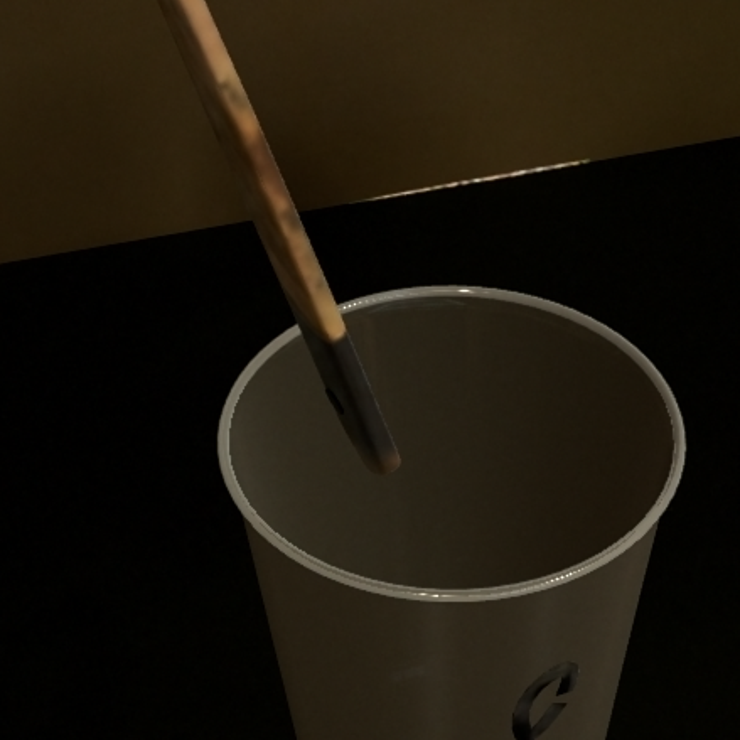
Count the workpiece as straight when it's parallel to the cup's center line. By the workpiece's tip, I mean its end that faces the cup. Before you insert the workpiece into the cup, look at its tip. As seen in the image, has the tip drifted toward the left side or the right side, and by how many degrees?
The right side, 13.2 degrees
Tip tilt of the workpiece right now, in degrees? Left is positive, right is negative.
-13.2°
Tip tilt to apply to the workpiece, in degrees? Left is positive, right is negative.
+13.2°
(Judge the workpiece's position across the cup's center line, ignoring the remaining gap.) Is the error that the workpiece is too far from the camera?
No
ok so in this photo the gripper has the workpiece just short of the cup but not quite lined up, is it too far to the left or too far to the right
too far to the left
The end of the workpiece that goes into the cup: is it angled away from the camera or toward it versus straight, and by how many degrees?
Away from the camera, 8.7°
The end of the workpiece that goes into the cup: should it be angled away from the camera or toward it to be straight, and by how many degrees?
Toward the camera, 8.7°
